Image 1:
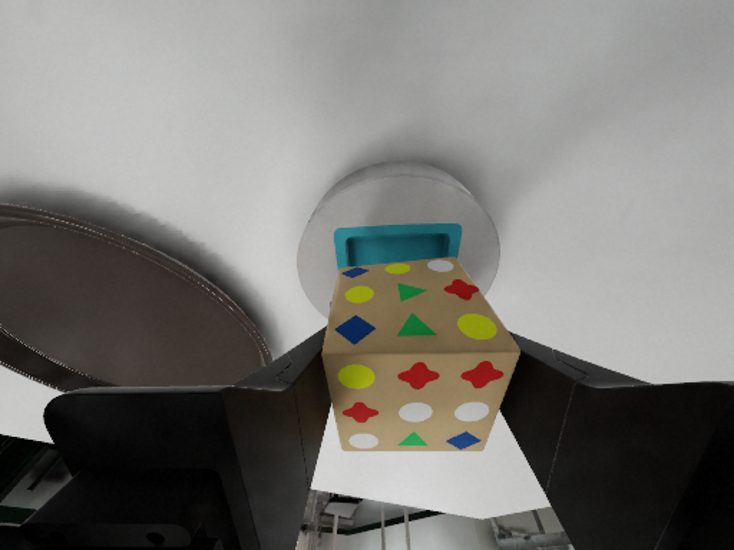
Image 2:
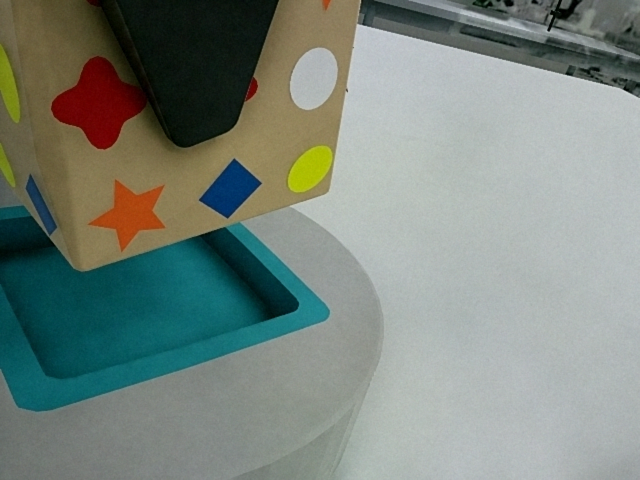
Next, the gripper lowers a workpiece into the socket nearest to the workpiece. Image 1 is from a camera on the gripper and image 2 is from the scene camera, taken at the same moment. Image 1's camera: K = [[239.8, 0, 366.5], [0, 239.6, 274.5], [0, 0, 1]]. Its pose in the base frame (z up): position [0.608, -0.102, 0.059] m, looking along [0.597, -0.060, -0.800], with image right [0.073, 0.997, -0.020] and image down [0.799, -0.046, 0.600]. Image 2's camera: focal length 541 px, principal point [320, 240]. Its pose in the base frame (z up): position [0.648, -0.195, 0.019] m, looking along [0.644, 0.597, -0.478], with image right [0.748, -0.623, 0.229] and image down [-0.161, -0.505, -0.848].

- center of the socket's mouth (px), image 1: [396, 277]
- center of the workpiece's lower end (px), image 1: [399, 307]
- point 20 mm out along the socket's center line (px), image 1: [398, 299]
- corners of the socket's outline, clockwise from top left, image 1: [342, 237], [451, 231], [439, 309], [353, 313]
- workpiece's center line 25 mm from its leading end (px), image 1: [404, 341]
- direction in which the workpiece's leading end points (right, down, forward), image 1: [0.02, -0.50, 0.87]
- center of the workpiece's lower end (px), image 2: [154, 171]
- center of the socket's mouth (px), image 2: [141, 265]
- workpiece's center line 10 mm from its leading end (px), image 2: [152, 128]
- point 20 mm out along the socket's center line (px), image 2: [148, 191]
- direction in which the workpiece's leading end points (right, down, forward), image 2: [-0.13, 0.83, 0.55]
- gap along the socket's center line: 25 mm
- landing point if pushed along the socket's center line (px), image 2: [145, 265]
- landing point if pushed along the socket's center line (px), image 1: [395, 278]
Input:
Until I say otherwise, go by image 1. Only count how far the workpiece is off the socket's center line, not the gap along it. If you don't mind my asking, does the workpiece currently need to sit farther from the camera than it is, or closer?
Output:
closer
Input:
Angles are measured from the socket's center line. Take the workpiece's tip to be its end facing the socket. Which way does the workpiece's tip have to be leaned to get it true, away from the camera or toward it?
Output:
Toward
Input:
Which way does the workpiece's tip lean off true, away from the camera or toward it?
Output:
Away
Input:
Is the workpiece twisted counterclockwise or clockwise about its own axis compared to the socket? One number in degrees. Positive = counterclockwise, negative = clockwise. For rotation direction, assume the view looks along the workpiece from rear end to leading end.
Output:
+3
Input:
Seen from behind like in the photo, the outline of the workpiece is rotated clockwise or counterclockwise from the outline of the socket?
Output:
counterclockwise
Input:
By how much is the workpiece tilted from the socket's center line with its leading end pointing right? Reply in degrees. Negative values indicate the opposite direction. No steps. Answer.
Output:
-1
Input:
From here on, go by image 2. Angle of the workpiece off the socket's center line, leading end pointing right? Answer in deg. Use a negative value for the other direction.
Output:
+6
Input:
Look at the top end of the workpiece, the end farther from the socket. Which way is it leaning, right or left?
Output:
Left
